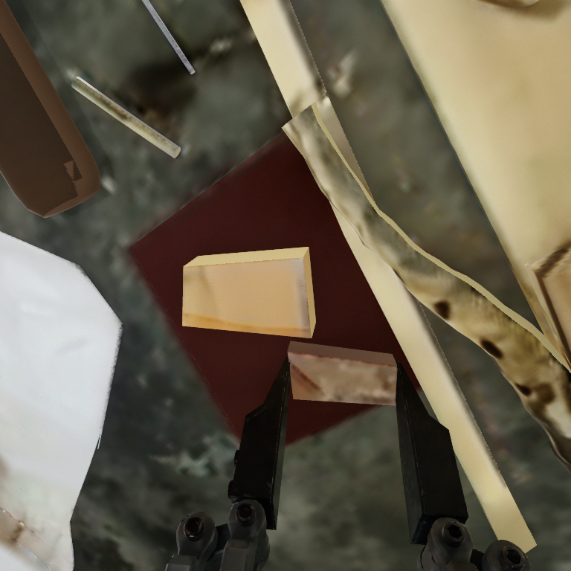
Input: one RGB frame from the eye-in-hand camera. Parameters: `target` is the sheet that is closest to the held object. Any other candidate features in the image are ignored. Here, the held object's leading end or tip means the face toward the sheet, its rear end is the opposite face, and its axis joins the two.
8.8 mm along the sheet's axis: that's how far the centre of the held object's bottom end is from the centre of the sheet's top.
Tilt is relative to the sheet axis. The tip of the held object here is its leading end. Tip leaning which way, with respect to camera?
Away from the camera.
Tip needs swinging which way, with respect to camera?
Toward the camera.
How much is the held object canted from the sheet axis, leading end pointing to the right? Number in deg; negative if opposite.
-1
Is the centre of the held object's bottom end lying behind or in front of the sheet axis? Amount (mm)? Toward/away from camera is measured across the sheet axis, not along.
8.4 mm behind
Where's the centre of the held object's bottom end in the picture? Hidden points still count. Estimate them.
(341, 365)
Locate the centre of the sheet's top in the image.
(269, 315)
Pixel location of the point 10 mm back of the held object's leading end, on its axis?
(342, 375)
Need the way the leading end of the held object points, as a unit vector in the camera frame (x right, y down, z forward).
[0.11, -0.17, 0.98]
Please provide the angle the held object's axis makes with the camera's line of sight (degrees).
20
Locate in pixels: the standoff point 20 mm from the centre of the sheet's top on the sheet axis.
(258, 335)
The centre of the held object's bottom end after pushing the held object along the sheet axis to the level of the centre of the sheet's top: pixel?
(342, 355)
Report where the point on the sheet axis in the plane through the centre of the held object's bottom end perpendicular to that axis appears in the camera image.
(265, 323)
